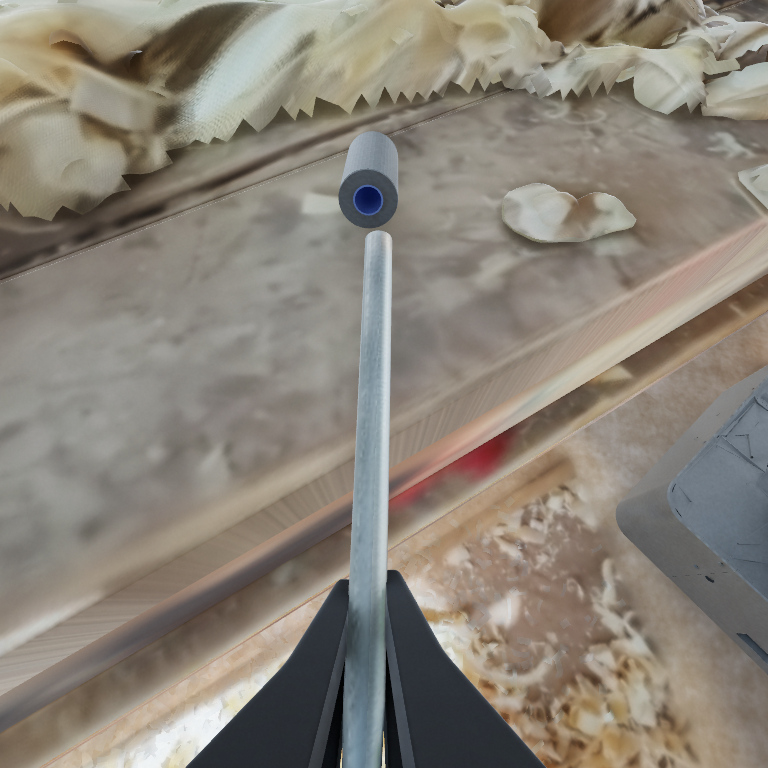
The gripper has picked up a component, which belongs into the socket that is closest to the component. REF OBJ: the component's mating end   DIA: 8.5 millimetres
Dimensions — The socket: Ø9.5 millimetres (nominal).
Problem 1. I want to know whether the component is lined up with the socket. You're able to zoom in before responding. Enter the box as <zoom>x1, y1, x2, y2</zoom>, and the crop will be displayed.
<zoom>260, 150, 460, 350</zoom>
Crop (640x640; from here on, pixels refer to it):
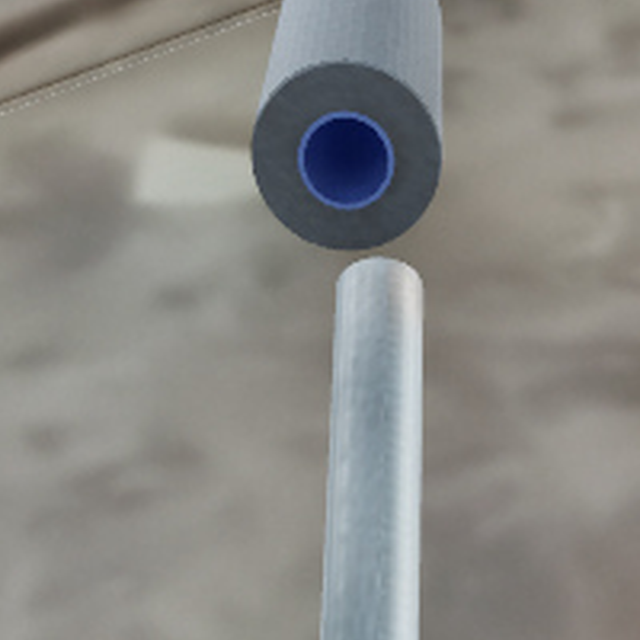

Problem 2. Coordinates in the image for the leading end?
(380, 283)

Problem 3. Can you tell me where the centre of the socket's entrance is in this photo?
(346, 161)

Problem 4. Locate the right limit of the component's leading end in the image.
(423, 286)

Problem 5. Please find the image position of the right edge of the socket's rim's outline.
(389, 166)

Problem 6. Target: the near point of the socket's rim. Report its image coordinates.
(349, 117)

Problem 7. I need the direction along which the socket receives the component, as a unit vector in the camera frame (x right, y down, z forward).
[0.02, -0.71, 0.71]

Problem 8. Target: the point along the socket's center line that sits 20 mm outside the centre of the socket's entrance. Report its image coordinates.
(336, 244)

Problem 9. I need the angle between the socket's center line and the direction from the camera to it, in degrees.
23°

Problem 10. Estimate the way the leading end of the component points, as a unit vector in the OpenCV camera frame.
[0.02, -0.90, 0.44]

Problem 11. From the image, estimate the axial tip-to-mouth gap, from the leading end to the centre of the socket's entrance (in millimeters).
27.9 mm

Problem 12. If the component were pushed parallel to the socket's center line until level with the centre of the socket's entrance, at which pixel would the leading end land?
(387, 162)

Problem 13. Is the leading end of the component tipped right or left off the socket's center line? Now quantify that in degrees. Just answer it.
Left, 2°

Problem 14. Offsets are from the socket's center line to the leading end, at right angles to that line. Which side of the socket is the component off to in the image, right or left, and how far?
Right, 4.6 mm

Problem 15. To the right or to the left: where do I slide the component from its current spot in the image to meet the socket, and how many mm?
To the left, 4.6 mm

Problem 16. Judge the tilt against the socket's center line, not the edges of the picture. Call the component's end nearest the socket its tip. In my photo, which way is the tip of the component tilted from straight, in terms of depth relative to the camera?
Toward the camera

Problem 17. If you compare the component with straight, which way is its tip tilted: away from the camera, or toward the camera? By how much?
Toward the camera, 19 degrees

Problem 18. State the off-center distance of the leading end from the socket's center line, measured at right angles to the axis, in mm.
4.6 mm
